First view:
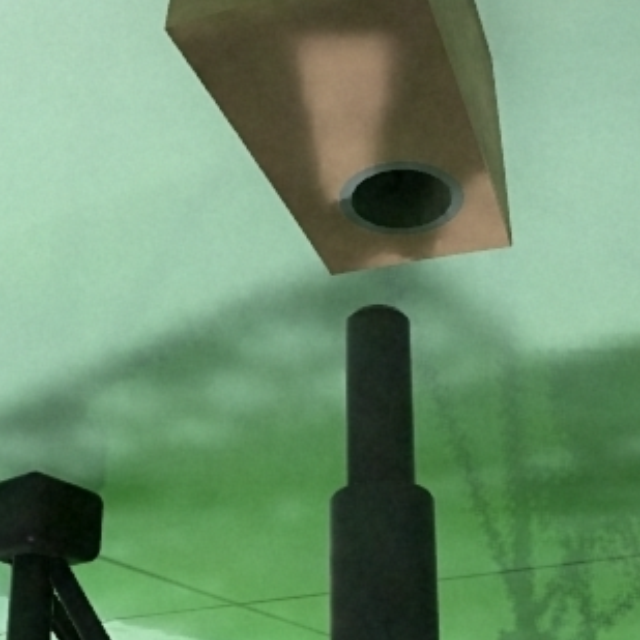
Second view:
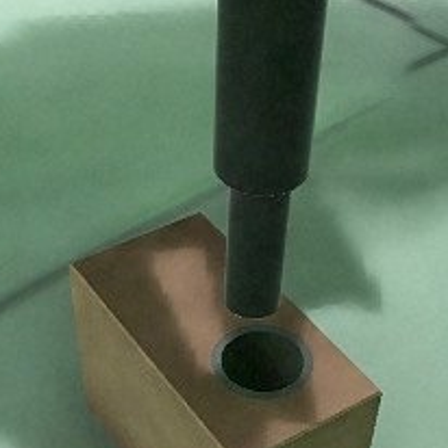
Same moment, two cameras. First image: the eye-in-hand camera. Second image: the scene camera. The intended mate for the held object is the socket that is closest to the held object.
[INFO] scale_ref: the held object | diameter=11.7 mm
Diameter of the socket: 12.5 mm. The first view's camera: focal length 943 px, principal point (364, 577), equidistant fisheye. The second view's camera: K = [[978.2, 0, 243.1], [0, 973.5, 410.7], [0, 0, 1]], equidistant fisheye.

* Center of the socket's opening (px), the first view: (401, 200)
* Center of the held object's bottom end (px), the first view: (377, 318)
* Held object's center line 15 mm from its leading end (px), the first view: (380, 432)
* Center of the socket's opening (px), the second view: (262, 360)
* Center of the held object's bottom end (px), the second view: (252, 303)
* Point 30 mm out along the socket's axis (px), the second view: (273, 203)
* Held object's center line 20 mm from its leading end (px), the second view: (260, 186)
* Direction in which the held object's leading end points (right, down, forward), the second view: [-0.04, 0.64, 0.77]
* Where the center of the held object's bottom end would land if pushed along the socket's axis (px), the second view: (248, 379)
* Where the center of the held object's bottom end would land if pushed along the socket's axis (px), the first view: (375, 213)
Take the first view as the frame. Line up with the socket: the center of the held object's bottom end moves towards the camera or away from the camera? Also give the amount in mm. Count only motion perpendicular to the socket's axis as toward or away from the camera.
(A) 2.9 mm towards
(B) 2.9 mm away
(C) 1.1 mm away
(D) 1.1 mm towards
A
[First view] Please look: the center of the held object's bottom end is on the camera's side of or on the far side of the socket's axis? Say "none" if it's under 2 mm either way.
Far side
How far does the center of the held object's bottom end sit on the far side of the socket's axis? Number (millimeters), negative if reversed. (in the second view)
-3.9
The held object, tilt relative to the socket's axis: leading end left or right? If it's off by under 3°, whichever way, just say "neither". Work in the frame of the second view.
neither
